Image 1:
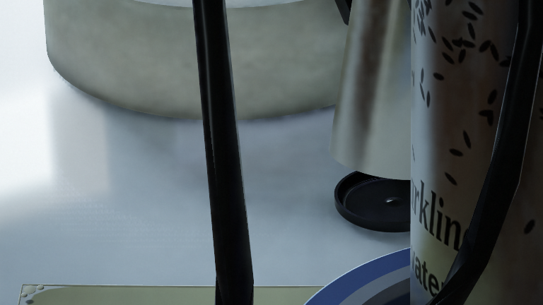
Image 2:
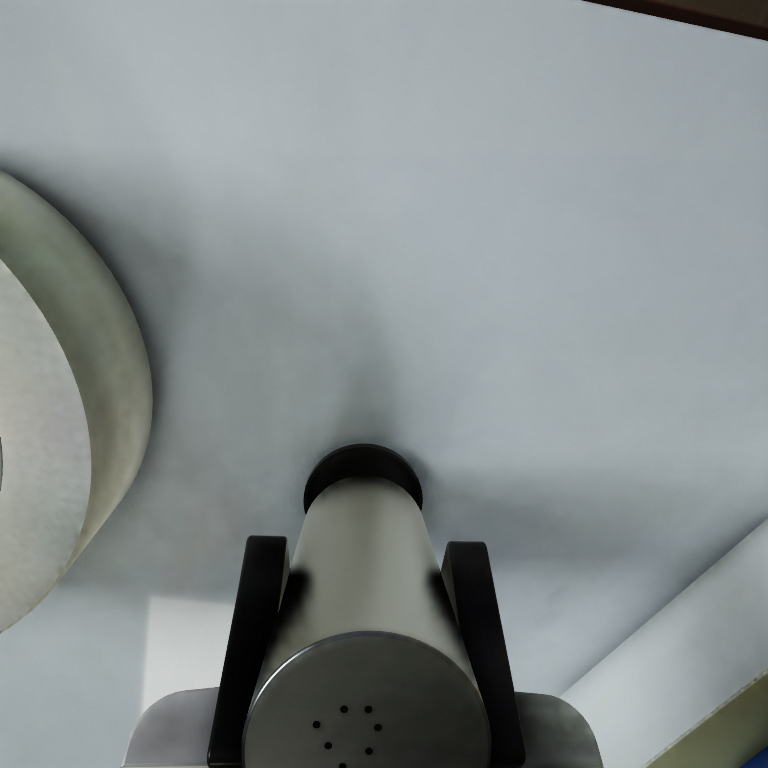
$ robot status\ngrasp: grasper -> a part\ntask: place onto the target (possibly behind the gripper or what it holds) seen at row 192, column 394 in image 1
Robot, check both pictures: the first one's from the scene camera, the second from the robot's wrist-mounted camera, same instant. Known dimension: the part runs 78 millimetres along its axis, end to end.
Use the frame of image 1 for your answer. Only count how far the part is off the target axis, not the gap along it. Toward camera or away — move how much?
2.1 mm away from the camera.

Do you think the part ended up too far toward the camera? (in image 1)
Yes

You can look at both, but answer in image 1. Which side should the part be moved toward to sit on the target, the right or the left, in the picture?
right

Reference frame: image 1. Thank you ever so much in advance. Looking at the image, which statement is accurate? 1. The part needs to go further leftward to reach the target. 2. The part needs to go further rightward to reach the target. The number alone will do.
2

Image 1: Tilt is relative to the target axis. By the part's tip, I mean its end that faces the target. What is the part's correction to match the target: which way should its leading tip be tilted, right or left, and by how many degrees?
Right, 9 degrees

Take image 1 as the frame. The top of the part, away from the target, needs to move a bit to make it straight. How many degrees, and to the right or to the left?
9° to the left

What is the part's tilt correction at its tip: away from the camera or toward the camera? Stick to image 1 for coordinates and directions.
The tip needs 8° away from the camera.
